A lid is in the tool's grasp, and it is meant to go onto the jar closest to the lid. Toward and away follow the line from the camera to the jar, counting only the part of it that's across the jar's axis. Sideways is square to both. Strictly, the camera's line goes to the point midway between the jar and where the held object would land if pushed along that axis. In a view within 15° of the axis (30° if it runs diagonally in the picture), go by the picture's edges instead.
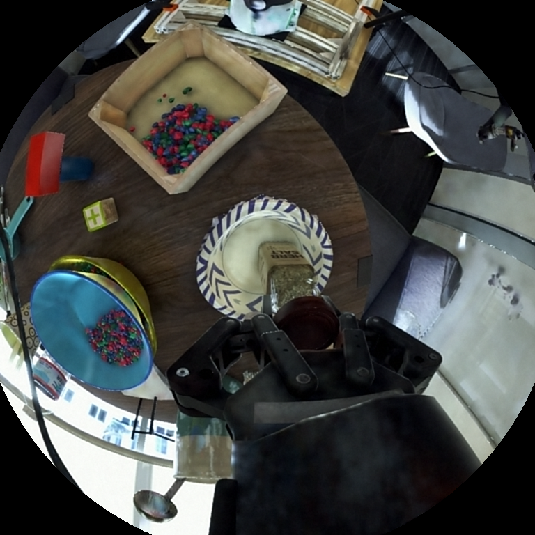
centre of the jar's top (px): [300, 306]
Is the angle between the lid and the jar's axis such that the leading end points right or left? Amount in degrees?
right, 8°
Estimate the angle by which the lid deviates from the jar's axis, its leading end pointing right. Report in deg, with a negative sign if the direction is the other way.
8
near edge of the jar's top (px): [292, 289]
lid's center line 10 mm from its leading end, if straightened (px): [309, 332]
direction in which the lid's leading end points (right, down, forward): [-0.02, -0.42, 0.91]
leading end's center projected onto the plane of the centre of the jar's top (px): [294, 302]
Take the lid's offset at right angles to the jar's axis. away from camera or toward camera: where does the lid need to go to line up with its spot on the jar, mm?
away from camera, 7 mm
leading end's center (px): [304, 322]
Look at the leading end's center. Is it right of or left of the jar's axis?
left
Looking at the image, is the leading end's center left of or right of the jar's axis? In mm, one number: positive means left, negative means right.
3
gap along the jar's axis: 24 mm
